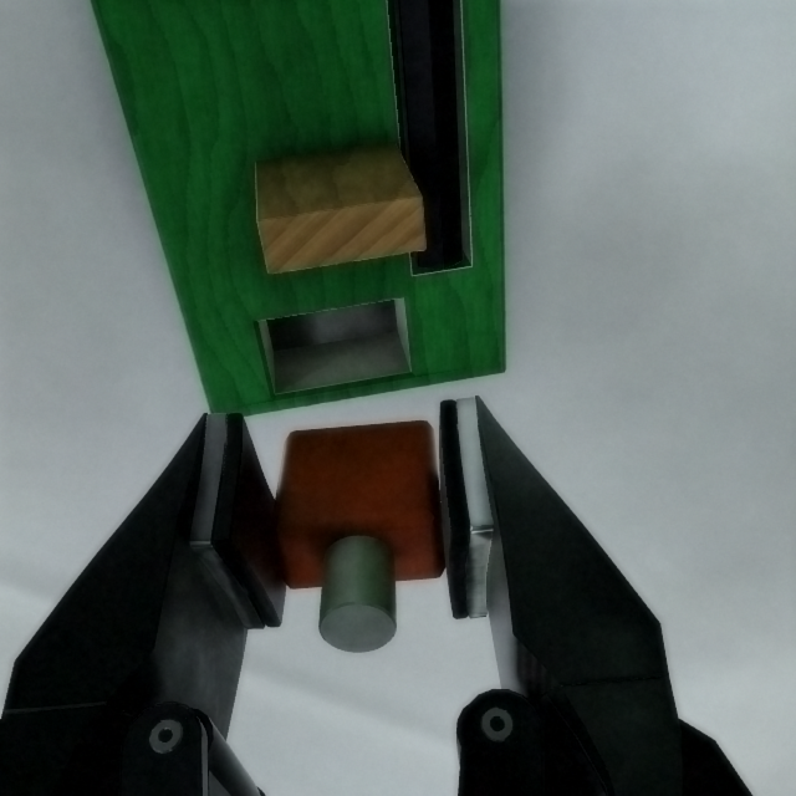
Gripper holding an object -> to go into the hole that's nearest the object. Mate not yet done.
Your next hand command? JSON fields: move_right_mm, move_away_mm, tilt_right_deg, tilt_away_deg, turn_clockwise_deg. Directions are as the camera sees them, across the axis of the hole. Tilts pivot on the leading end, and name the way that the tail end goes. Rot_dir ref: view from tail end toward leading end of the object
{"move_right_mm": -1.0, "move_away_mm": -7.2, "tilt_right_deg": 8, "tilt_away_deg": 1, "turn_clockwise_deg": 0}

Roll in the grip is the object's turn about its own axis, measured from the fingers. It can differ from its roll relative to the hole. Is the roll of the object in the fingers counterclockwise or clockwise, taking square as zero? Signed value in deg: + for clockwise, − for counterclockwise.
-1

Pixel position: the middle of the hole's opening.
(338, 349)

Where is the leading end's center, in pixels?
(363, 451)

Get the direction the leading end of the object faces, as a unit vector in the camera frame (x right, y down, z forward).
[-0.02, -0.57, 0.82]

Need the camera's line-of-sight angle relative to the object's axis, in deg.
39 degrees

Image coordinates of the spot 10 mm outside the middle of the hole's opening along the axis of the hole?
(343, 380)

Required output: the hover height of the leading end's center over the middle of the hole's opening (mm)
21 mm

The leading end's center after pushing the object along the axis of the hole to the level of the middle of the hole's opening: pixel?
(349, 381)

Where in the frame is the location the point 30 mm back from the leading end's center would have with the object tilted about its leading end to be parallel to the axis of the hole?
(390, 591)

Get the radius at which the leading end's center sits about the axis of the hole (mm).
7 mm
